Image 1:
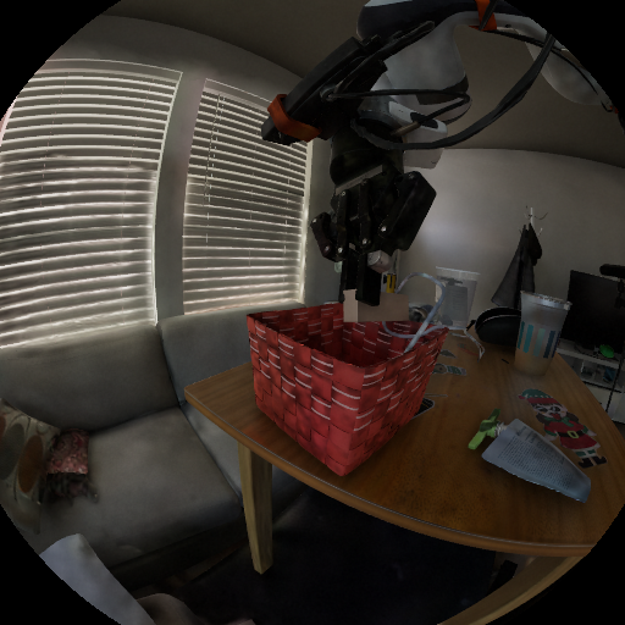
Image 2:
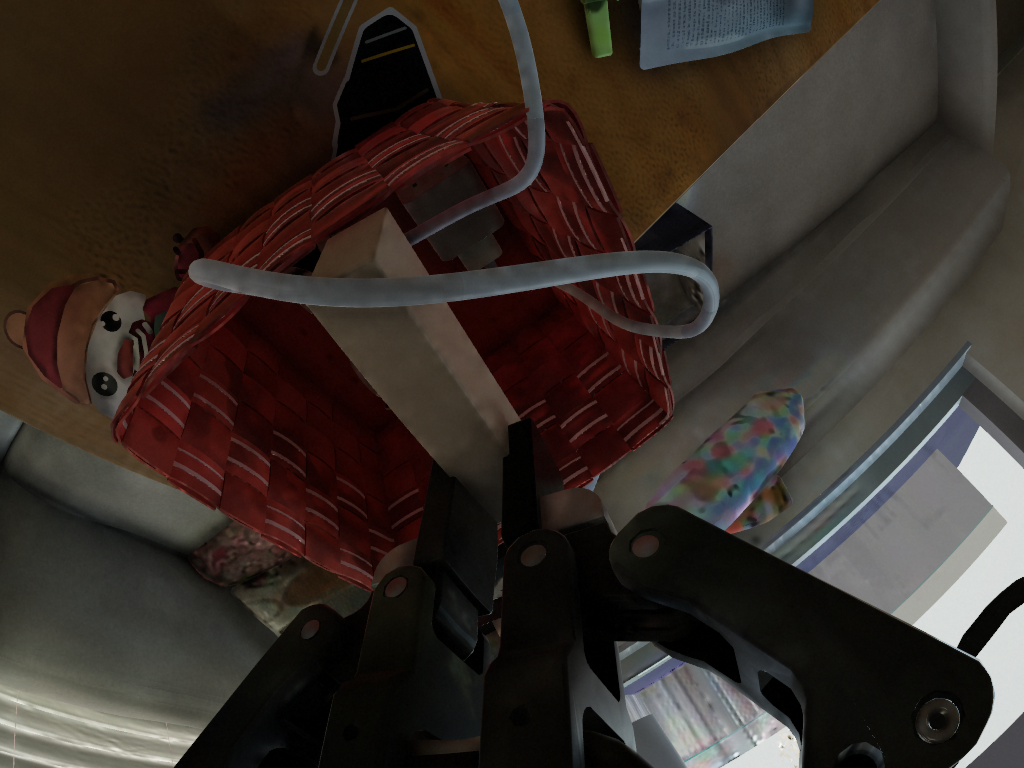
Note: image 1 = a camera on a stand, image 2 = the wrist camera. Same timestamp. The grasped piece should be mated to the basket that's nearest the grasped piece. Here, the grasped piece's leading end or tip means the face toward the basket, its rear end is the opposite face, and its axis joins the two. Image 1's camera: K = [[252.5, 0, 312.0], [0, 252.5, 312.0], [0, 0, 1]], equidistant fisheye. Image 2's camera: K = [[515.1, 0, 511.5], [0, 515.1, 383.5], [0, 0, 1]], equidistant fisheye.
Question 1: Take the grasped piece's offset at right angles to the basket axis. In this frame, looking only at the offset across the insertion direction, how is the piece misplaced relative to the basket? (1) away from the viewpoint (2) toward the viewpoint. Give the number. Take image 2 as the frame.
2

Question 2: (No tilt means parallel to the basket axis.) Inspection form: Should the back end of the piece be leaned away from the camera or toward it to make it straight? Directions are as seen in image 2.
The back end should be leaned 4° away from the camera.

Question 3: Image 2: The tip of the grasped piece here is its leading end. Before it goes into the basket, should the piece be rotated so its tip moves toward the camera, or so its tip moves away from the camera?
It should be rotated so its tip moves toward the camera.

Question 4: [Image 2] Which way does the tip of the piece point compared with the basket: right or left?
Right

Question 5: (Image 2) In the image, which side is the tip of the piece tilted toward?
Right

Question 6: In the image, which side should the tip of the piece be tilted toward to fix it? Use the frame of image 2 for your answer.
Left
